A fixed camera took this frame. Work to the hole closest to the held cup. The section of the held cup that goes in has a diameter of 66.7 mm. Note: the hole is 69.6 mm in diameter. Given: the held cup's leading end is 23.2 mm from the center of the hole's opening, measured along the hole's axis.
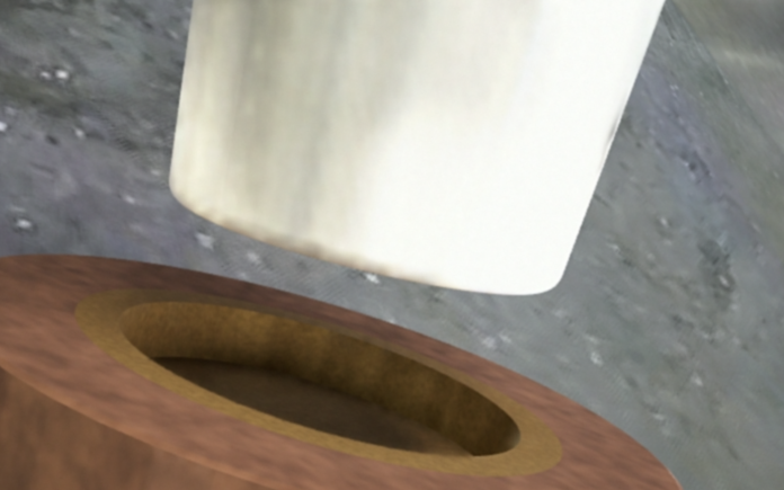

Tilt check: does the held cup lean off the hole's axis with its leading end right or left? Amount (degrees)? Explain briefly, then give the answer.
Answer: Leading end at (361, 240)
30 mm back along its center line: (407, 58)
If it were straight, that would be at (416, 60)
The difference has a component of 9.2 px left
At about 6.3 px/mm, that's 9.2 / 6.3 = 1.5 mm
Its back end leans asin(1.5 / 30) = 3° that way, so its leading end points right
So: 3° right
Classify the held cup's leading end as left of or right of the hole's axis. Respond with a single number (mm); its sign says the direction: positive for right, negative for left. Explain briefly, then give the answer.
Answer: Leading end at (361, 240), hole at (321, 371)
Gap along the axis ≈ 23.2 mm
Pushed straight in, it lands at (322, 371)
Its miss has a component of 0.5 px right
Scale that way ≈ 5.95 px/mm
Offset = 0.5 / 5.95 = 0.1 mm
So: 0.1
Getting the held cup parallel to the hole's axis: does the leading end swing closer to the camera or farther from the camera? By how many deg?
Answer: 0°
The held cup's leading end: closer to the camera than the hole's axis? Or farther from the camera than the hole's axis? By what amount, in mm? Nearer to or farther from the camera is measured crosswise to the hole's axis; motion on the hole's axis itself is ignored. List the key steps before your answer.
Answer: Leading end at (361, 240), hole at (321, 371)
Gap along the axis ≈ 23.2 mm
Pushed straight in, it lands at (322, 371)
Its miss has a component of 0.0 px closer to the camera
Scale that way ≈ 1.39 px/mm
Offset = 0.0 / 1.39 = 0.0 mm
So: 0.0 mm
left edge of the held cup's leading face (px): (171, 192)
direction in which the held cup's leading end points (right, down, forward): [-0.23, 0.94, 0.23]
